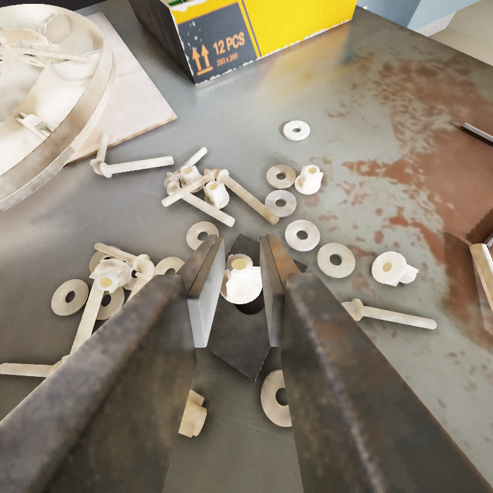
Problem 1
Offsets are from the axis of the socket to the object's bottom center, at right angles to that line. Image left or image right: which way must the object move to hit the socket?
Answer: Image right

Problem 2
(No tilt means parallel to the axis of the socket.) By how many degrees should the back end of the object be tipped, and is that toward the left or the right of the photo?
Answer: 3°, toward the left.

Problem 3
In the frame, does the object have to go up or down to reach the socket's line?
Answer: It has to go down in the frame.

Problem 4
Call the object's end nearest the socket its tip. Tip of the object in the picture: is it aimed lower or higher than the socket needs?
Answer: lower

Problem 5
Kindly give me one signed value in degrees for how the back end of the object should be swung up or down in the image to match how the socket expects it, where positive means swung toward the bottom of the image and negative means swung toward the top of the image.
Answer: +22°
